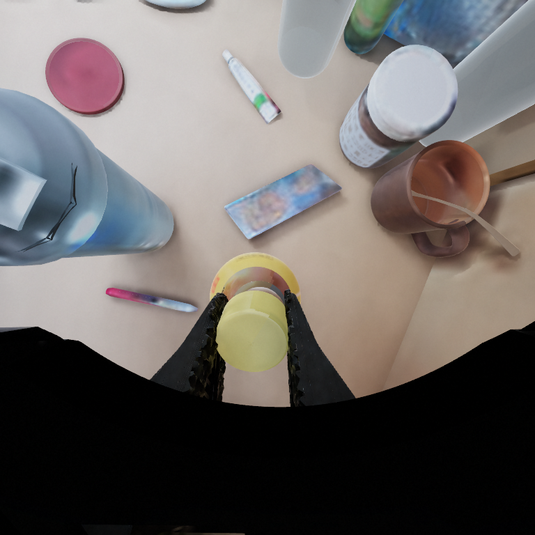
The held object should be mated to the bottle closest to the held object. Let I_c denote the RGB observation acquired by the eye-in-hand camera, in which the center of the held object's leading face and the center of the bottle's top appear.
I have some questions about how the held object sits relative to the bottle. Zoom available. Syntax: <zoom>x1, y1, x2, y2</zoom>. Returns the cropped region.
<zoom>210, 250, 320, 360</zoom>
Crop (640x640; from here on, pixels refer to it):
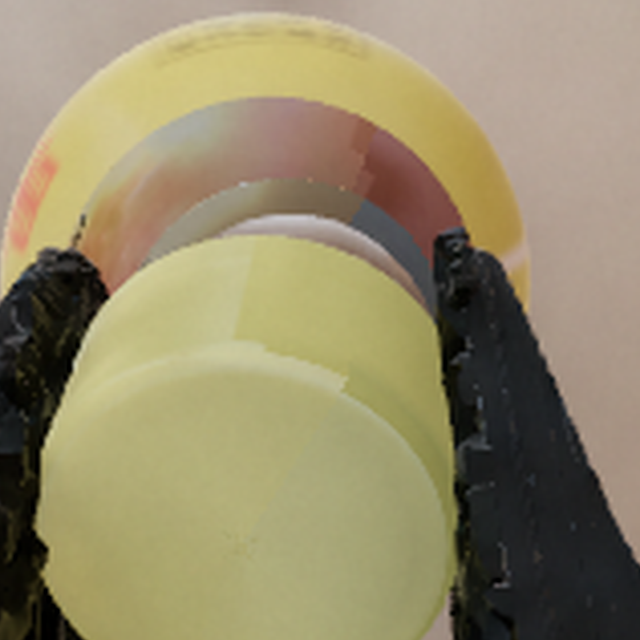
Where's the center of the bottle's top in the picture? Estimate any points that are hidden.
(295, 376)
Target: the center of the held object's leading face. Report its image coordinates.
(267, 409)
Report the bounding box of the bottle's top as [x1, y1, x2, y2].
[155, 236, 434, 514]
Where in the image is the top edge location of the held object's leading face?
(260, 232)
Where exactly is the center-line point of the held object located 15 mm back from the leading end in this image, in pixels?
(244, 528)
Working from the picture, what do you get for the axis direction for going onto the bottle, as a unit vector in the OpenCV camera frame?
[-0.09, -0.03, 1.00]
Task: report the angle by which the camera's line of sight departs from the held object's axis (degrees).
33°
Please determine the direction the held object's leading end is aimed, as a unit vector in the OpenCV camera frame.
[0.06, -0.35, 0.93]
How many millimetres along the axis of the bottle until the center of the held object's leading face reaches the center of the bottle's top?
Hard to tell from nearly end-on: roughly 9 to 23 mm. A side view would help.
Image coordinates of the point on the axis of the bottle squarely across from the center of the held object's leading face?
(308, 421)
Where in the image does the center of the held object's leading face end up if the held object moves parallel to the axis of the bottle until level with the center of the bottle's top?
(259, 365)
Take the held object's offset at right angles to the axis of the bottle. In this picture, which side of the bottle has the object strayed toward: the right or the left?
It has strayed toward the left.
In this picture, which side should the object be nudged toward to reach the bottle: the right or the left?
It should be nudged toward the right.
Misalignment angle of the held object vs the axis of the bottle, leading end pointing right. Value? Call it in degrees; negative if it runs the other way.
8
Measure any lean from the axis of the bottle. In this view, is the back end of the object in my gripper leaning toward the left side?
Yes
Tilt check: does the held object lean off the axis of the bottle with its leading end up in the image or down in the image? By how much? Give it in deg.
up, 19°
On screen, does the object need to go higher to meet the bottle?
No
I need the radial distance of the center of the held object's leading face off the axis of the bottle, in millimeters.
3.4 mm
